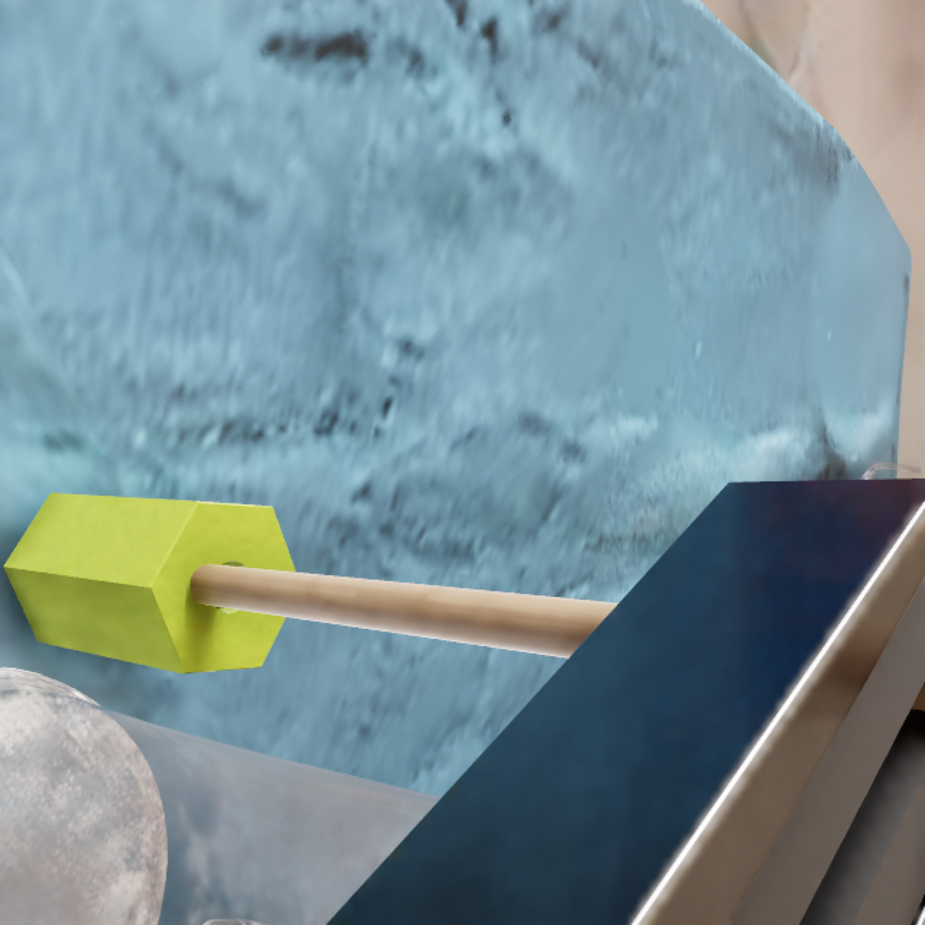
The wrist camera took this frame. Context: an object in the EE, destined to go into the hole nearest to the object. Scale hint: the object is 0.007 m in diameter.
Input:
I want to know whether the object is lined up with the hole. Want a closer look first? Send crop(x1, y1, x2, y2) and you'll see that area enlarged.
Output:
crop(140, 500, 380, 740)
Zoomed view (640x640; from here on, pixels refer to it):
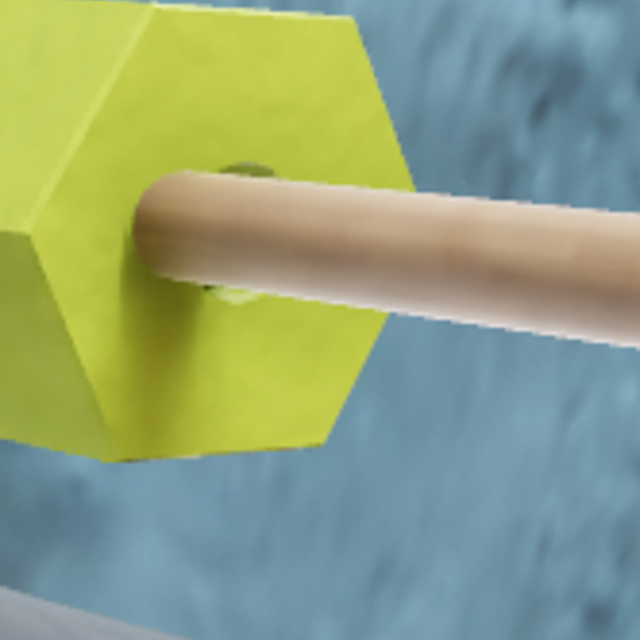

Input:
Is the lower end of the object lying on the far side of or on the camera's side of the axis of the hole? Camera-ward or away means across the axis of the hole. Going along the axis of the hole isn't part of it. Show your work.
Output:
Leading end at [175, 224], hole at [242, 232]
Gap along the axis ≈ 0.7 mm
Pushed straight in, it lands at [168, 223]
Its miss has a component of 74.3 px towards the camera
Scale that way ≈ 12.2 px/mm
Offset = 74.3 / 12.2 = 6.1 mm
Answer: camera's side

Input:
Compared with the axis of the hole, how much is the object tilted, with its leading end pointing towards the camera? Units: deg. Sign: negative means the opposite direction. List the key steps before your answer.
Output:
If it were straight, the object would be seen about 38° from end-on
It's seen about 29° from end-on
Its tail end leans 38 - 29 = 9° towards the camera, so its leading end points away from the camera
Answer: -9
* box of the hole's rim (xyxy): [185, 161, 297, 303]
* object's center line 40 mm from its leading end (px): [543, 269]
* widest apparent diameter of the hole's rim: 143 px
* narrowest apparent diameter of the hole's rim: 110 px
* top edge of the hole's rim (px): [253, 161]
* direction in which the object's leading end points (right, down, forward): [-0.67, 0.02, 0.74]
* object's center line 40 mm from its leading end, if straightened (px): [624, 284]
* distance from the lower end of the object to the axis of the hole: 6.1 mm
